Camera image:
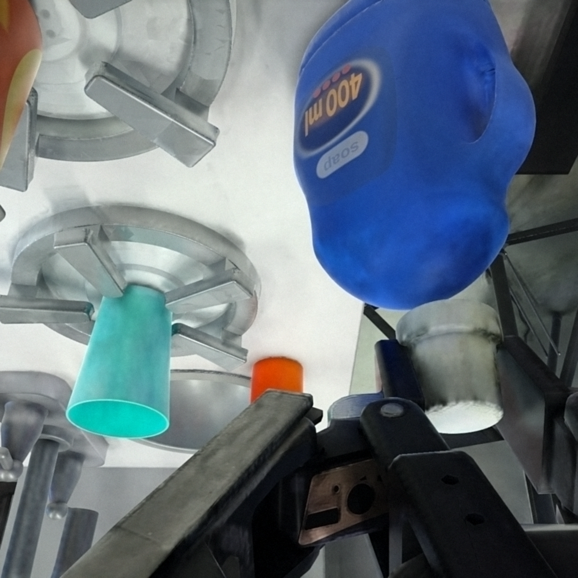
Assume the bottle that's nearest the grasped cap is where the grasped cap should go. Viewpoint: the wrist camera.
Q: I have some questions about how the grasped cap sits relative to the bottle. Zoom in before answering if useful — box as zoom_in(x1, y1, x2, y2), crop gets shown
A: zoom_in(340, 240, 540, 440)
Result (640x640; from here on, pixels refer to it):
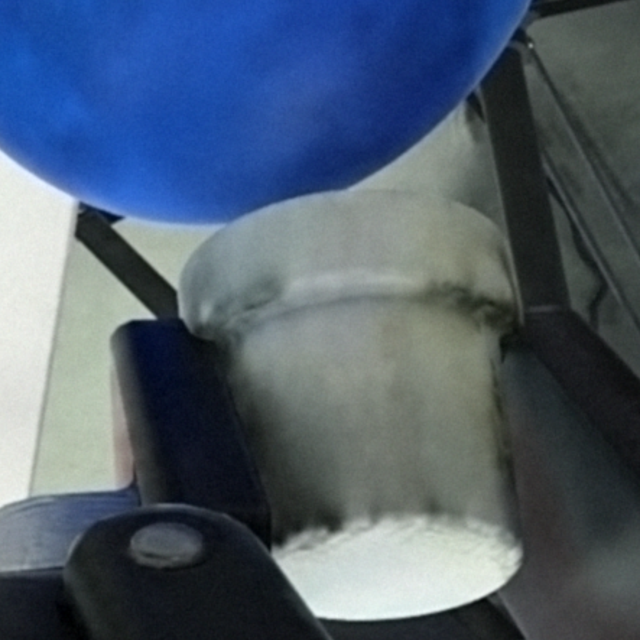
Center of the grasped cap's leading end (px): [341, 272]
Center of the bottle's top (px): [262, 176]
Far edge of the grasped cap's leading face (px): [348, 347]
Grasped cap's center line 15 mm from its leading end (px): [366, 448]
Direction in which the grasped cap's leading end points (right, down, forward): [0.01, -0.84, 0.55]
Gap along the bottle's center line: 9.8 mm
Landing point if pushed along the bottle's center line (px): [326, 168]
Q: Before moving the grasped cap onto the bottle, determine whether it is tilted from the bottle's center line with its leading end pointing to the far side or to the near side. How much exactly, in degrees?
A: 0.7 deg to the near side
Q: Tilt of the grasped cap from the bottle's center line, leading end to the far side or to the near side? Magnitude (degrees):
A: 0.7 deg to the near side
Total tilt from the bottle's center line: 0.8 deg
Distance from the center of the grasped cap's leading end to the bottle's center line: 5.1 mm
